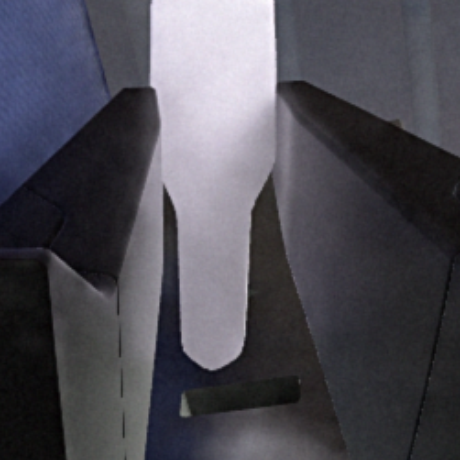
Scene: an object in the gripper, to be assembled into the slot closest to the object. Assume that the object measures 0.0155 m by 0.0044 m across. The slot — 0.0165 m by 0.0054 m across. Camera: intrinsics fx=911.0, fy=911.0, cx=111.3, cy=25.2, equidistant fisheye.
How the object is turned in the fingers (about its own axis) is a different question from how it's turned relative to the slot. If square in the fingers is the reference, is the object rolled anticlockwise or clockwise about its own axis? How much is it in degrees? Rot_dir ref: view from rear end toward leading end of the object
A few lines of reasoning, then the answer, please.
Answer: Across its leading end, its midline runs from (193, 363) to (232, 364)
Square in the fingers, that would run from (193, 365) to (232, 363)
So it's rolled about 11° clockwise
Answer: 11° clockwise

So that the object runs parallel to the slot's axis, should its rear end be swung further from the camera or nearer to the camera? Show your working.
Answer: If it were straight, the object would be seen about 48° from end-on
It's seen about 60° from end-on
Its rear end leans 60 - 48 = 12° further from the camera, so its leading end points nearer to the camera
Answer: Nearer

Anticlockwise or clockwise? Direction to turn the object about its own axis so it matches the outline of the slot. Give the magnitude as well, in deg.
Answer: 2° anticlockwise

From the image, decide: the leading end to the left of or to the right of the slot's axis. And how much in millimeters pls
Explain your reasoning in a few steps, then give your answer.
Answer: Leading end at (213, 364), slot at (240, 396)
Gap along the axis ≈ 6.7 mm
Pushed straight in, it lands at (222, 398)
Its miss has a component of 17.2 px to the left
Scale that way ≈ 7.33 px/mm
Offset = 17.2 / 7.33 = 2.3 mm
Answer: 2.3 mm left

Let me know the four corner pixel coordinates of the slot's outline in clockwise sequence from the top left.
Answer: (182, 390), (299, 374), (300, 402), (179, 417)

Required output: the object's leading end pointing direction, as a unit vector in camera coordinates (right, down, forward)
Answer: [0.03, 0.99, 0.14]

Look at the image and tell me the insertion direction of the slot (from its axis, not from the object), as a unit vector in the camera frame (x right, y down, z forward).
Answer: [0.26, 0.91, 0.33]

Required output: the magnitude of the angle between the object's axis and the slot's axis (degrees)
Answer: 18
